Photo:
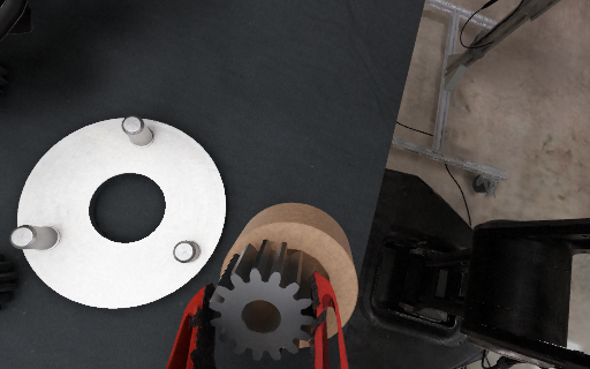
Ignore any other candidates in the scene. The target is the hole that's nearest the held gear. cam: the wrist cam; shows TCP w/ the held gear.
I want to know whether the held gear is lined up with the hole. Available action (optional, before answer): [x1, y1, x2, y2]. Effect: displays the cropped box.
[200, 150, 390, 340]
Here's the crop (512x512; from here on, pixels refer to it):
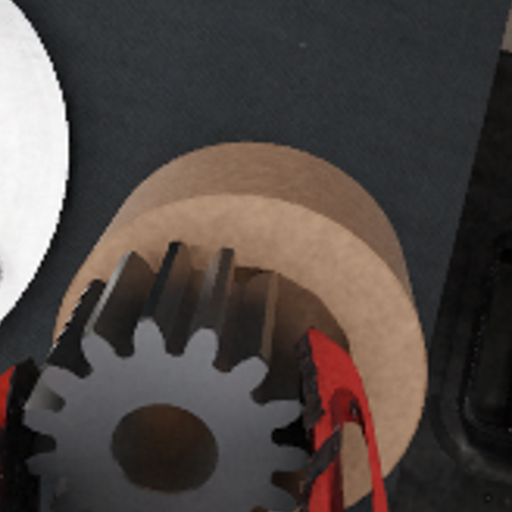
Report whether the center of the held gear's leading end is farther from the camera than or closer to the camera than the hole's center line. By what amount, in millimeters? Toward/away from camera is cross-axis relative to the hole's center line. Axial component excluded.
Closer, 9.0 mm
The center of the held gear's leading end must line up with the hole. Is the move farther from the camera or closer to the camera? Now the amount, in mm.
Farther, 9.0 mm
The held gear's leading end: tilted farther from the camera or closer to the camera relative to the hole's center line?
Closer
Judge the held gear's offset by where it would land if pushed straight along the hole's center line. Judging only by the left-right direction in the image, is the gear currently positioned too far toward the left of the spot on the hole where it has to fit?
Yes
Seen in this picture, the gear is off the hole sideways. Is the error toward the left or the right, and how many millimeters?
Toward the left, 8.9 mm
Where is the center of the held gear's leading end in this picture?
(191, 351)
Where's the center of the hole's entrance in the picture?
(236, 373)
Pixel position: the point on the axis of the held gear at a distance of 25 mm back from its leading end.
(164, 447)
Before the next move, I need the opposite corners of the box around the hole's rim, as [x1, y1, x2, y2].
[122, 264, 354, 475]
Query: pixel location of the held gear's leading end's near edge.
(215, 242)
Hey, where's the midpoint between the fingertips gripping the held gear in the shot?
(176, 376)
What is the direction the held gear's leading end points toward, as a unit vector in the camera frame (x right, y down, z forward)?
[0.08, -0.27, 0.96]
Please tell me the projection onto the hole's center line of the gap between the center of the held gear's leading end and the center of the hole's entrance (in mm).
11.7 mm
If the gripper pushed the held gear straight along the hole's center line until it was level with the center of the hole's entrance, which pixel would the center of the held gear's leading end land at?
(200, 320)
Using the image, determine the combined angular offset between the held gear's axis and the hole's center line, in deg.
3.3 degrees
